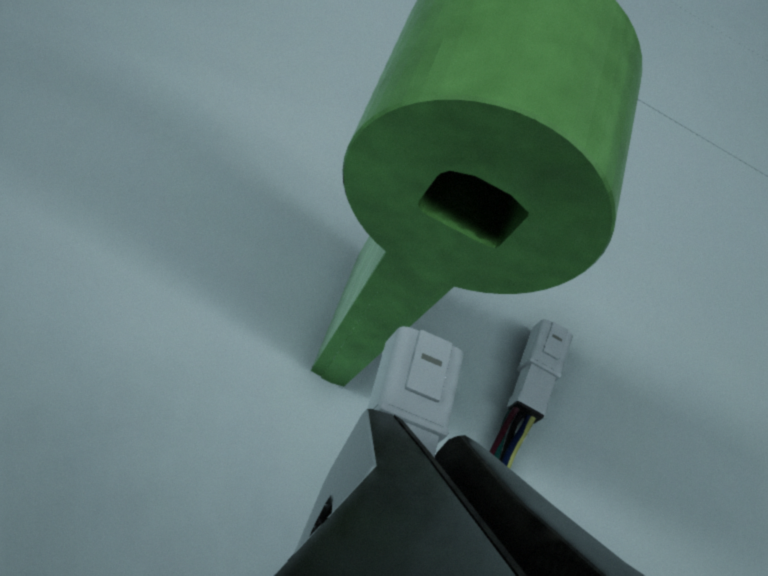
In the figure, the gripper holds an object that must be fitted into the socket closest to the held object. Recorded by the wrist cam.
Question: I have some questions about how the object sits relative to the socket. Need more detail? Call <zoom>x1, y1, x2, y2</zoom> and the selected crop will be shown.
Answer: <zoom>250, 110, 620, 480</zoom>
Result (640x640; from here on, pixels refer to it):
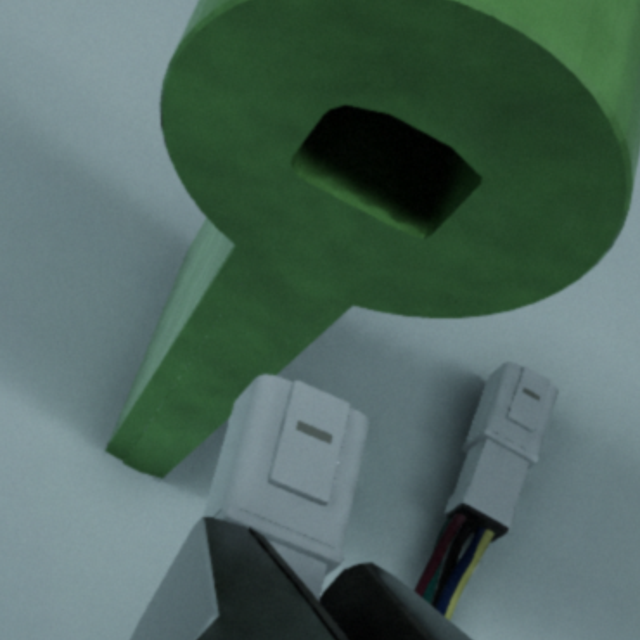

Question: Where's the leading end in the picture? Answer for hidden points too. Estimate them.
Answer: (304, 409)

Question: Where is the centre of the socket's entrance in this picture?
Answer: (385, 169)

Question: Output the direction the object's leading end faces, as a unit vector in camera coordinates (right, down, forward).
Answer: [0.27, -0.77, 0.57]

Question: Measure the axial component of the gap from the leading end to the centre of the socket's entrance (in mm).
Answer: 27.4

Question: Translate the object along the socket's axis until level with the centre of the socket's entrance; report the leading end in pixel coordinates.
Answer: (377, 181)

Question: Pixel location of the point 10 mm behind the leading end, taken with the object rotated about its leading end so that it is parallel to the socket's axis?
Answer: (272, 506)

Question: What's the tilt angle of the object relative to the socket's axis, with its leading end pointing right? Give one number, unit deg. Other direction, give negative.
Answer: -1

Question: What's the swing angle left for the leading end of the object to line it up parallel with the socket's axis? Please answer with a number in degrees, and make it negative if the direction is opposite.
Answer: -1

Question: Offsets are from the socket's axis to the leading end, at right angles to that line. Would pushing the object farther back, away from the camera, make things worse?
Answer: Yes

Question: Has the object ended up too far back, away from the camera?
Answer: Yes
